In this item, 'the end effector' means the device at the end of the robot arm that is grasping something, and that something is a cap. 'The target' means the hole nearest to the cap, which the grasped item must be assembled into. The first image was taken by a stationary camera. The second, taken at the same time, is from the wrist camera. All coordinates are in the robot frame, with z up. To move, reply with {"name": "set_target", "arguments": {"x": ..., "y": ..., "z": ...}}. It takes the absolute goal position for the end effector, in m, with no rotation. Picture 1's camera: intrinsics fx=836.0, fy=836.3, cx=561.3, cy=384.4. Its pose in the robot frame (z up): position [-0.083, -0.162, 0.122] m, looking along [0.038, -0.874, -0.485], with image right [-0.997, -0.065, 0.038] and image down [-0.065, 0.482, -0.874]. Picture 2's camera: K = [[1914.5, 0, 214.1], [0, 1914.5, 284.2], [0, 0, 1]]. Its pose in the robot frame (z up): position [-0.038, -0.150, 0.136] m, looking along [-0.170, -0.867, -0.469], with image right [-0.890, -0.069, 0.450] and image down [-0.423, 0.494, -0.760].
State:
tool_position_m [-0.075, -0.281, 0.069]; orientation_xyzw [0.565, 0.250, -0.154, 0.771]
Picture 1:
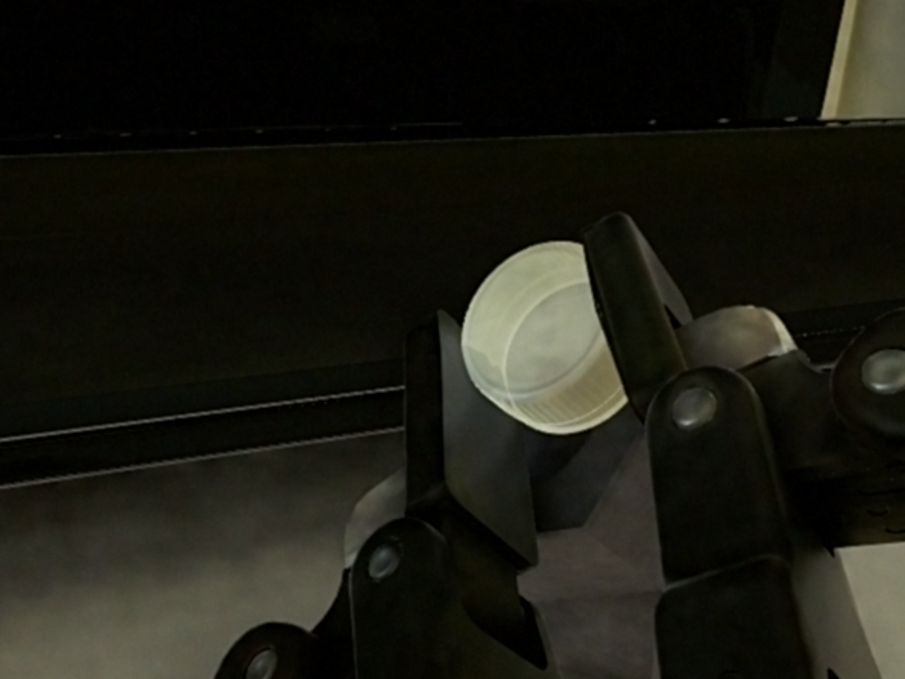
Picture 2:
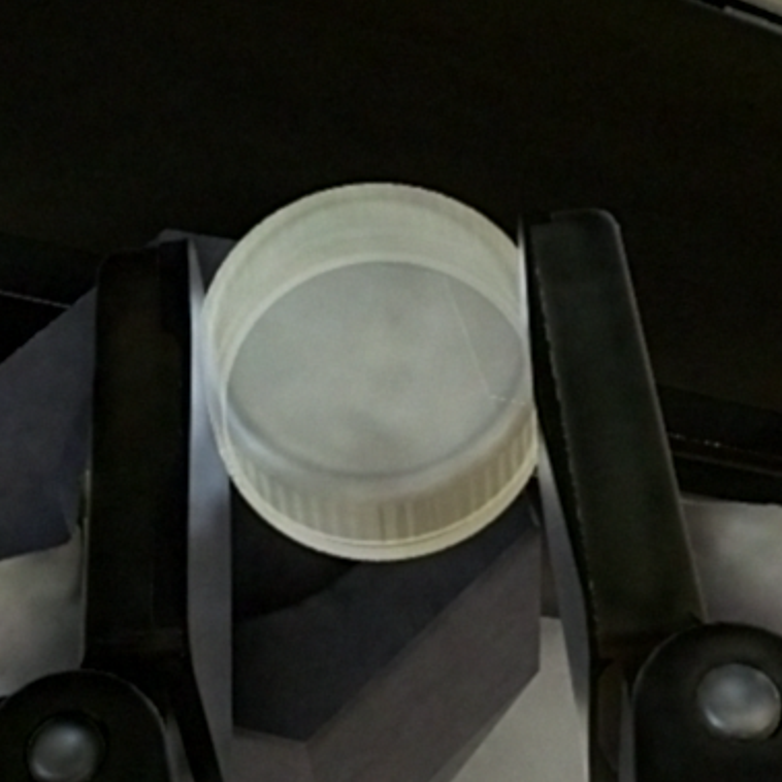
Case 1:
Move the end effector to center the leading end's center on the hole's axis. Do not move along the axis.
{"name": "set_target", "arguments": {"x": -0.065, "y": -0.280, "z": 0.061}}

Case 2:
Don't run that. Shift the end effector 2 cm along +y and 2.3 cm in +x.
{"name": "set_target", "arguments": {"x": -0.052, "y": -0.261, "z": 0.069}}
